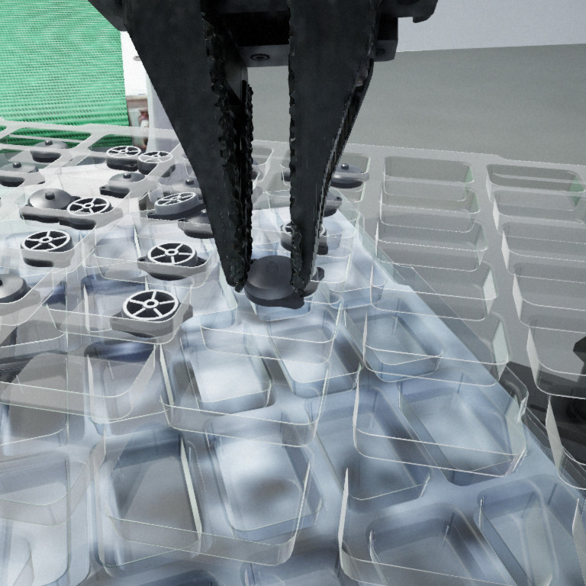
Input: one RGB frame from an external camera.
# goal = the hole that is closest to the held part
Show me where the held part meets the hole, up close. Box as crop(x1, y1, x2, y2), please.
crop(130, 210, 410, 490)
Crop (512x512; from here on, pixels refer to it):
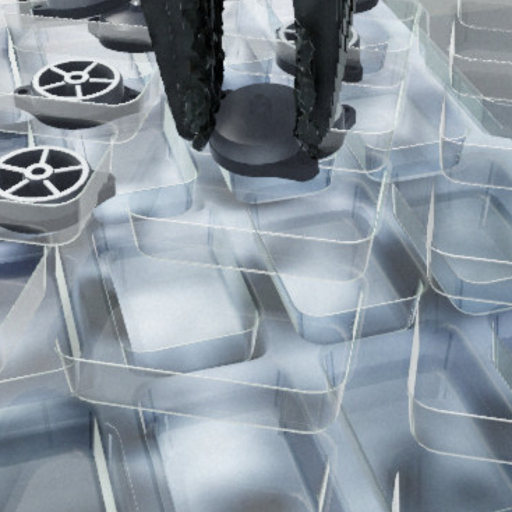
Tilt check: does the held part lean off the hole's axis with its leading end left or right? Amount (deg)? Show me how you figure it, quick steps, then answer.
Leading end at (264, 139)
10 mm back along its center line: (258, 93)
If it were straight, that would be at (264, 88)
The difference has a component of 6.3 px left
At about 6.05 px/mm, that's 6.3 / 6.05 = 1.0 mm
Its top leans asin(1.0 / 10) = 6° that way, so its leading end points right
Final answer: right, 6 deg
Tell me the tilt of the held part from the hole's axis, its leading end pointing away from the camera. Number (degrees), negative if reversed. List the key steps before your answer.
If it were straight, the held part would be seen about 58° from end-on
It's seen about 50° from end-on
Its top leans 58 - 50 = 8° closer to the camera, so its leading end points farther from the camera
Final answer: +8
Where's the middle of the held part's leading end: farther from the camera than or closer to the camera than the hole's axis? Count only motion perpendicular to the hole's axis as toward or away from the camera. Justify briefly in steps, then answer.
Leading end at (264, 139), hole at (260, 181)
Gap along the axis ≈ 5.7 mm
Pushed straight in, it lands at (264, 167)
Its miss has a component of 14.3 px farther from the camera
Scale that way ≈ 3.26 px/mm
Offset = 14.3 / 3.26 = 4.4 mm
Final answer: farther
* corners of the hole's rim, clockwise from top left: (161, 128), (390, 153), (373, 243), (116, 212)
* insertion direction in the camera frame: [-0.02, 0.84, 0.54]
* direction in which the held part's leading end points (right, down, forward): [0.08, 0.75, 0.65]
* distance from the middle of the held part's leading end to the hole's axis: 4.4 mm
